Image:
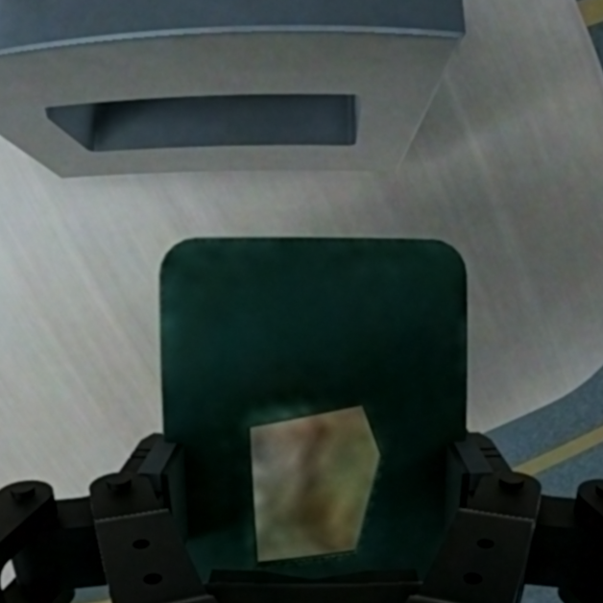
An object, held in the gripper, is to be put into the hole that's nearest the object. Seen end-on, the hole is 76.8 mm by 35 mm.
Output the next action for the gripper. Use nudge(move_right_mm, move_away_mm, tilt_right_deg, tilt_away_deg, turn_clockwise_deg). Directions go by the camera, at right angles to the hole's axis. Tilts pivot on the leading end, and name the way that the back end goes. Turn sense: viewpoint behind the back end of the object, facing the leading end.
nudge(-26.8, -1.6, -1, -2, 1)
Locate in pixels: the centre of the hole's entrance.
(205, 123)
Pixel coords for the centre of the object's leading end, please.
(311, 240)
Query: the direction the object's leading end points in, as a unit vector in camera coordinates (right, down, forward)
[-0.01, -1.00, 0.00]
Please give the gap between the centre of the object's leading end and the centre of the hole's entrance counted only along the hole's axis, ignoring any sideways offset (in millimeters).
29.2
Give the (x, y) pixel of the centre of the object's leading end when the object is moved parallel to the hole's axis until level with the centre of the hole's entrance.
(312, 128)
